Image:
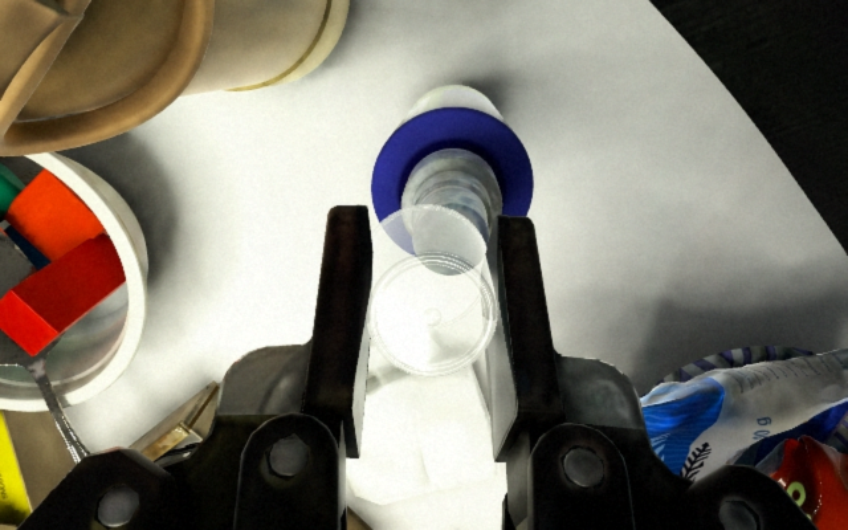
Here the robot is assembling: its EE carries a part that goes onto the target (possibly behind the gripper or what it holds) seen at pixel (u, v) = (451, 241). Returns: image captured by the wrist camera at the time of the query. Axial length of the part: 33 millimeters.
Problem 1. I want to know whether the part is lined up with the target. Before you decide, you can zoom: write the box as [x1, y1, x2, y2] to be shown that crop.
[320, 150, 550, 380]
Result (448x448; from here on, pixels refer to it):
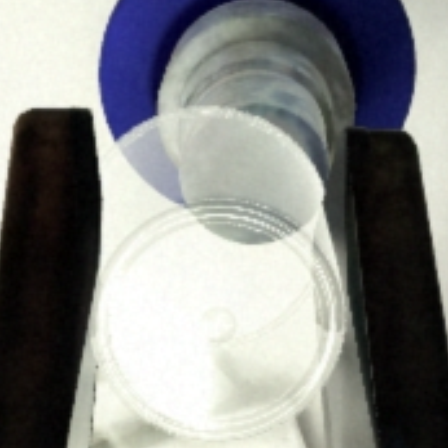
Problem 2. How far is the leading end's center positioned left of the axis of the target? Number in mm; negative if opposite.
5.2
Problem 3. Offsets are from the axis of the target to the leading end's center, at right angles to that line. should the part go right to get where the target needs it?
yes
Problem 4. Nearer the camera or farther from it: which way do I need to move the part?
Nearer the camera.
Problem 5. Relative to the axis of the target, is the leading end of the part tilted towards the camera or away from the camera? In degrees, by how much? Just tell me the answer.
Away, 7 degrees
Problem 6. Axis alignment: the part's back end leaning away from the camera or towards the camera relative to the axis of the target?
Towards
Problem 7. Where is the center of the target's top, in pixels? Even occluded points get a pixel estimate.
(255, 178)
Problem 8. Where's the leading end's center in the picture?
(205, 230)
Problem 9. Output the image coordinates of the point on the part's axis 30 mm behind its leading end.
(216, 314)
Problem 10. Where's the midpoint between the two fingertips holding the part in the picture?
(214, 179)
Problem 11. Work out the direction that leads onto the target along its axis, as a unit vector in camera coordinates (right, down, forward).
[0.04, -0.34, 0.94]
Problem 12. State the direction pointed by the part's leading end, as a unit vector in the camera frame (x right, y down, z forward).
[-0.03, -0.23, 0.97]
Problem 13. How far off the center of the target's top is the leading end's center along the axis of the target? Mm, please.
10.0 mm
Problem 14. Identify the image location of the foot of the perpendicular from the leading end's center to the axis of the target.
(255, 206)
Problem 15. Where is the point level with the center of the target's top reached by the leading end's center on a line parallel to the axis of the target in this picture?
(208, 200)
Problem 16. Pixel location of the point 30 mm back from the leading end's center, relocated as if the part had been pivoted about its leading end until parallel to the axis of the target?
(190, 354)
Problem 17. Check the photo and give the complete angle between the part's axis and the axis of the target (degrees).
8 degrees
